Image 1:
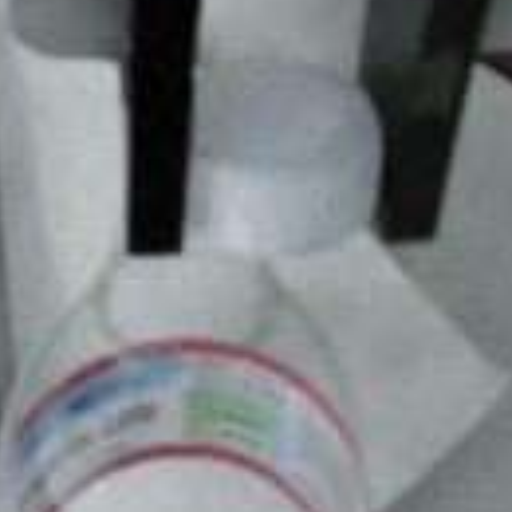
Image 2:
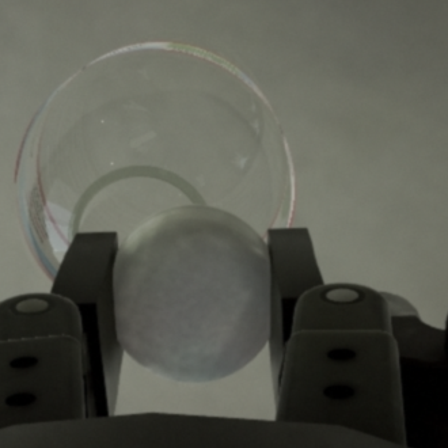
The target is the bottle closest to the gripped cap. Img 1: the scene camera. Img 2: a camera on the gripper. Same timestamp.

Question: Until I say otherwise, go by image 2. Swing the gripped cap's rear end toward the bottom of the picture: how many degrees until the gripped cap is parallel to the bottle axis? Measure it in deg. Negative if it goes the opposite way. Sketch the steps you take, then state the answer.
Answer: Leading end at (194, 285)
10 mm back along its center line: (192, 302)
If it were straight, that would be at (192, 301)
The difference has a component of 1.0 px toward the bottom of the picture
At about 5.96 px/mm, that's 1.0 / 5.96 = 0.2 mm
Its rear end leans asin(0.2 / 10) = 1° that way, so its leading end points toward the top of the picture
=> -1

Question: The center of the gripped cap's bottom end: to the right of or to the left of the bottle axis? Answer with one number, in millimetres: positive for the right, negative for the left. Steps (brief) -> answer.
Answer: Leading end at (194, 285), bottle at (137, 252)
Gap along the axis ≈ 11.8 mm
Pushed straight on, it lands at (195, 267)
Its miss has a component of 57.3 px to the right
Scale that way ≈ 5.57 px/mm
Offset = 57.3 / 5.57 = 10.3 mm
=> 10.3

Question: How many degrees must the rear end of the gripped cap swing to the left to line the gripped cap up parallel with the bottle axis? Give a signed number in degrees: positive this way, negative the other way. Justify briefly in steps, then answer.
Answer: Leading end at (194, 285)
10 mm back along its center line: (192, 302)
If it were straight, that would be at (192, 301)
The difference has a component of 0.2 px to the left
At about 6.21 px/mm, that's 0.2 / 6.21 = 0.0 mm
Its rear end leans asin(0.0 / 10) = 0° that way
=> 0

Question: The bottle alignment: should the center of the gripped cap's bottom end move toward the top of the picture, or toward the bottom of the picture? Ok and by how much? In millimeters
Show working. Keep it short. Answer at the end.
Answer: Leading end at (194, 285), bottle at (137, 252)
Gap along the axis ≈ 11.8 mm
Pushed straight on, it lands at (195, 267)
Its miss has a component of 15.6 px toward the bottom of the picture
Scale that way ≈ 5.4 px/mm
Offset = 15.6 / 5.4 = 2.9 mm
=> up, 2.9 mm
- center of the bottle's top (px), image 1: (190, 236)
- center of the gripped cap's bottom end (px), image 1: (271, 181)
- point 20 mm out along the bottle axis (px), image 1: (194, 119)
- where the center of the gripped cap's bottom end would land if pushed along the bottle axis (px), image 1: (265, 248)
